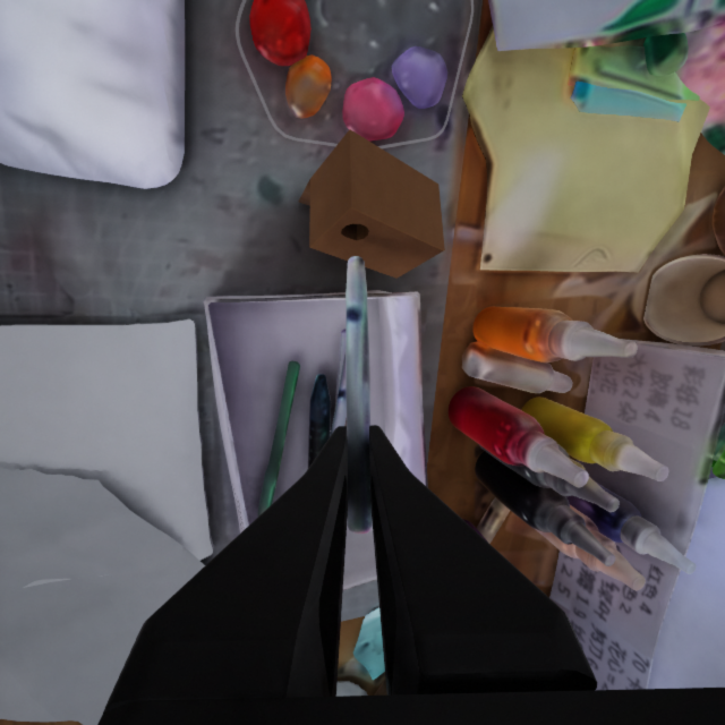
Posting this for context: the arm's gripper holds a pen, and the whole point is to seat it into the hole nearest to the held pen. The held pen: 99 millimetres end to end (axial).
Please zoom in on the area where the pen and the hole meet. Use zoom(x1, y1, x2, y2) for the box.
zoom(290, 190, 420, 320)
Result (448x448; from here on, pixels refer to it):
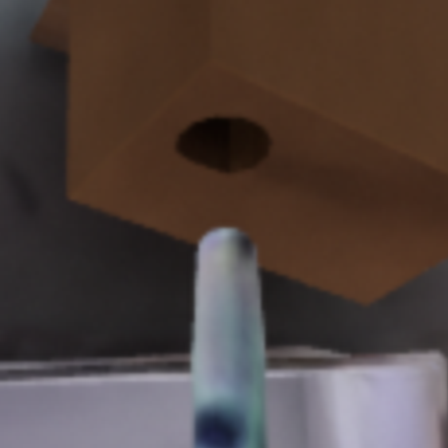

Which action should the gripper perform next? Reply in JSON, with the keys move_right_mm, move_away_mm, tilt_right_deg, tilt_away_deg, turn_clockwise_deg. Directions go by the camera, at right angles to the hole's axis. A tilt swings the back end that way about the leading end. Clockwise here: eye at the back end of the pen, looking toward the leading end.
{"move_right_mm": -0.1, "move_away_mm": 0.2, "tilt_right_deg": 0, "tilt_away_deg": 4, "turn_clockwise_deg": 0}
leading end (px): (226, 237)
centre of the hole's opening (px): (223, 146)
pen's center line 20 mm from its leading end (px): (229, 395)
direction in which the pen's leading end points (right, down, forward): [-0.02, -0.95, 0.31]
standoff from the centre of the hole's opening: 12.0 mm
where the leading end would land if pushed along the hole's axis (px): (224, 145)
